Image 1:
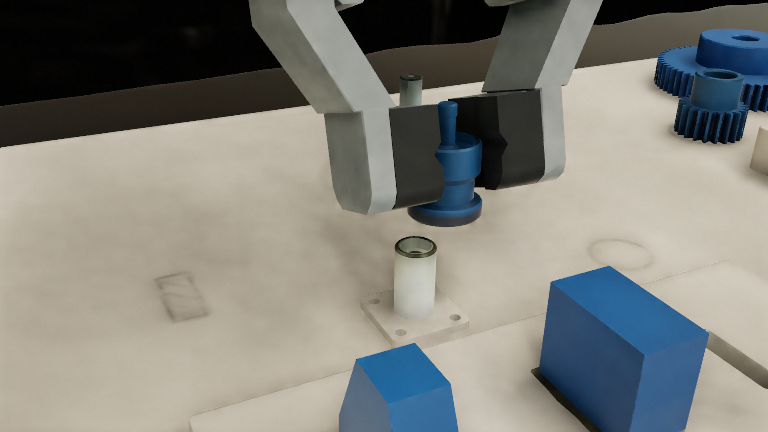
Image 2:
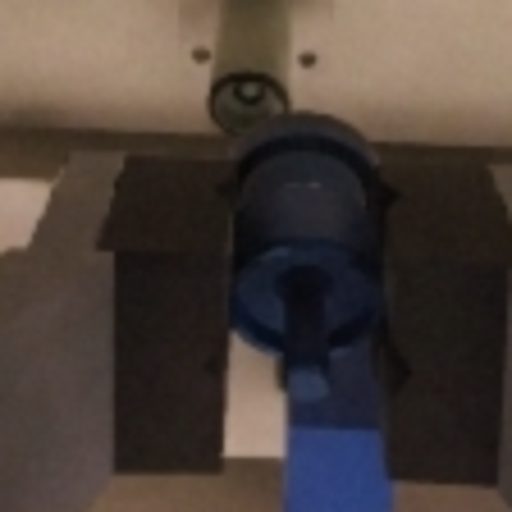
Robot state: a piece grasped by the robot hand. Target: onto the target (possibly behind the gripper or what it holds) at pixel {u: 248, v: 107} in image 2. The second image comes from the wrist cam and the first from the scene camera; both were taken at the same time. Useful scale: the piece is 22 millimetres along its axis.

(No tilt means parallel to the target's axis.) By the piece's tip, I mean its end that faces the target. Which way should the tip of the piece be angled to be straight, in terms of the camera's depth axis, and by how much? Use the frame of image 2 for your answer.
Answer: Toward the camera, 4°
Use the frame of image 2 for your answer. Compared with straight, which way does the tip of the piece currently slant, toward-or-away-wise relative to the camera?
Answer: Away from the camera
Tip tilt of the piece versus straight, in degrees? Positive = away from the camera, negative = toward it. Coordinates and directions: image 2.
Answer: +4°
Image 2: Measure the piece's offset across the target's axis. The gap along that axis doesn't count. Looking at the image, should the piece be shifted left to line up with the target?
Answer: Yes
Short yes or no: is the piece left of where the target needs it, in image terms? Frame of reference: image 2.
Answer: No
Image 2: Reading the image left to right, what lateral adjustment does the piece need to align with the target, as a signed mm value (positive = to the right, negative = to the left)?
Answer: -5.4 mm
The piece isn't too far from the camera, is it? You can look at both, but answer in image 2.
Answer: Yes, it is.
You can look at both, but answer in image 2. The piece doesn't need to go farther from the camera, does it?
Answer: No, it doesn't.
